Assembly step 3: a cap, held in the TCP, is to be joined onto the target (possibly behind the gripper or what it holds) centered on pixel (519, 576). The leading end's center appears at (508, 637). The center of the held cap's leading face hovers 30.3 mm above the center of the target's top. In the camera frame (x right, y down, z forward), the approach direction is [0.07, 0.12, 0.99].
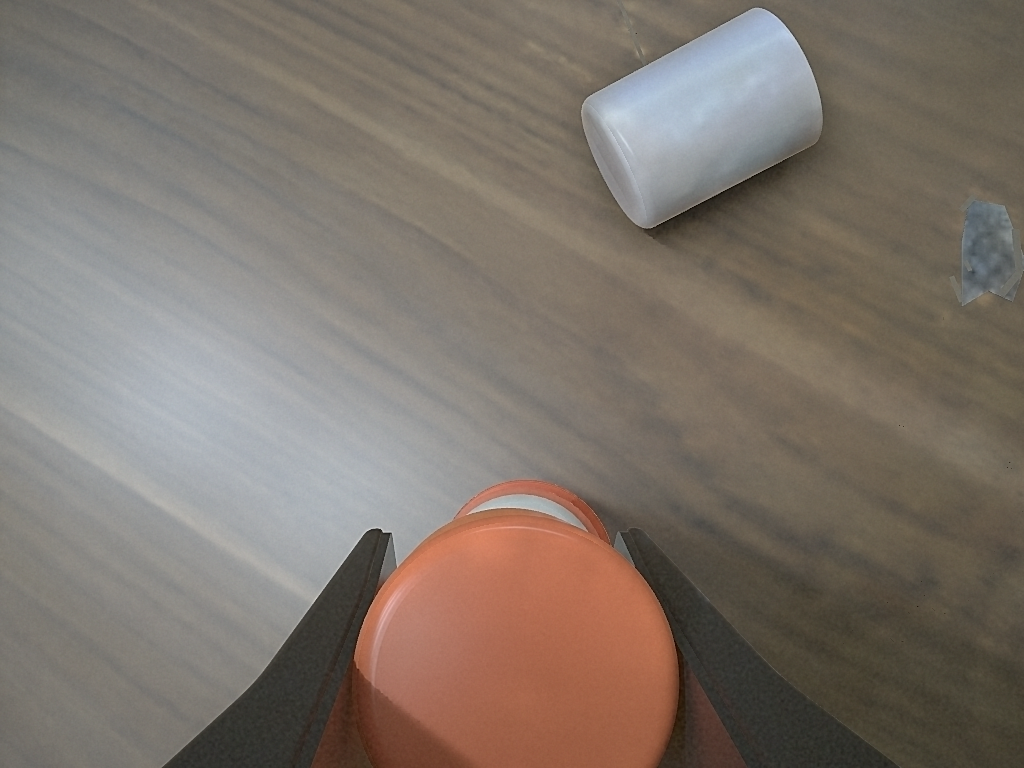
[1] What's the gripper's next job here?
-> Tilt the cap's rear end 6° left, pivoting on its leading end. Move the cap 3.9 mm up in the image. Then slide it straight on.

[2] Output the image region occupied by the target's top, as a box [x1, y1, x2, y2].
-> [438, 494, 601, 660]

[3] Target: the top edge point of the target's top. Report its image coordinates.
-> (519, 493)

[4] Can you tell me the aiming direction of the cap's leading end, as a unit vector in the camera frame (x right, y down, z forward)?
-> [-0.03, 0.11, 0.99]

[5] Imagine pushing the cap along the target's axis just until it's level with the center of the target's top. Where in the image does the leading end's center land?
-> (524, 605)
